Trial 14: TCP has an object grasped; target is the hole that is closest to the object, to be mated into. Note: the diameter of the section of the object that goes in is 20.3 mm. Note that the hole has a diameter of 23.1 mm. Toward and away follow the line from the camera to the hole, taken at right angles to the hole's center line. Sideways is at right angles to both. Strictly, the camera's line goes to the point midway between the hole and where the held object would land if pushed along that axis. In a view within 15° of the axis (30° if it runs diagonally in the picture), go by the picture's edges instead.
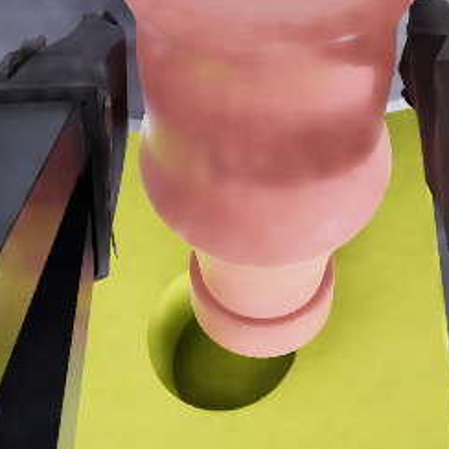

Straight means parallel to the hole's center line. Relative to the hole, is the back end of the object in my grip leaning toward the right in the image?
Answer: Yes
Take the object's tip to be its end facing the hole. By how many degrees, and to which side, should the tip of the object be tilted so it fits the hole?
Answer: 14° to the right
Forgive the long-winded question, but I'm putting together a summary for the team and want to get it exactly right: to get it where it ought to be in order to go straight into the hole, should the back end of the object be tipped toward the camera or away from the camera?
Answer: Toward
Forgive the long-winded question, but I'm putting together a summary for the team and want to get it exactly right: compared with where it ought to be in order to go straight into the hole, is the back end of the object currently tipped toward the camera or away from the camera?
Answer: Away
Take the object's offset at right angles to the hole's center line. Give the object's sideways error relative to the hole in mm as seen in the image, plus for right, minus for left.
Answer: +7.6 mm
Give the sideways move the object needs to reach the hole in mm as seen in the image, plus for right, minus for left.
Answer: -7.6 mm
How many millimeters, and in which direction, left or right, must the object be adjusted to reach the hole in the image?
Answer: 7.6 mm, left
